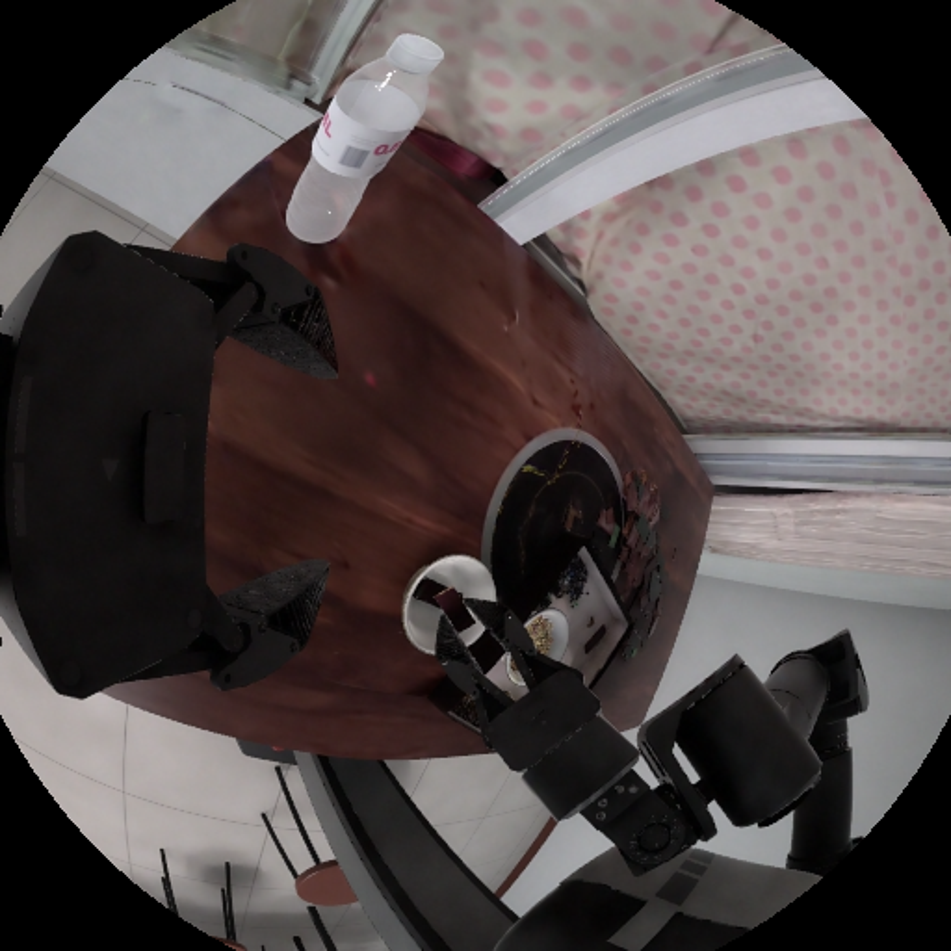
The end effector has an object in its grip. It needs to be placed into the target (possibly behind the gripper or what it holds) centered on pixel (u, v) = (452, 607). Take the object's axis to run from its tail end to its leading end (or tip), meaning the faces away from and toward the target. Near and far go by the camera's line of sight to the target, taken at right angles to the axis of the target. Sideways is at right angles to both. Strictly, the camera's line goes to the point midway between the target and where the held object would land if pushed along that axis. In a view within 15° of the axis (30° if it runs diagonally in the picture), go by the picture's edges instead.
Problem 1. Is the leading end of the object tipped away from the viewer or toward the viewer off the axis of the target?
Away

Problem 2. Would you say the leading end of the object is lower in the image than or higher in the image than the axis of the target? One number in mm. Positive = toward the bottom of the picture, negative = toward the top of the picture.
0.7

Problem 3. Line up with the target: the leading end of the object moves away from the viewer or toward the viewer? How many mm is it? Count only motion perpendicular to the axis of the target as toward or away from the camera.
Hard to tell from this view: probably between 7.0 mm toward and 4.0 mm away. A closer look or another angle would help.

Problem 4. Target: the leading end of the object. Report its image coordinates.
(455, 609)

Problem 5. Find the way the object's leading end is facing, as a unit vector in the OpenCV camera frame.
[-0.36, -0.11, 0.93]

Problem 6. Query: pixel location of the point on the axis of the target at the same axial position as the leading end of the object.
(456, 609)

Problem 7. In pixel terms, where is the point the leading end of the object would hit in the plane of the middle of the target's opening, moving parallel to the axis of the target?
(451, 607)
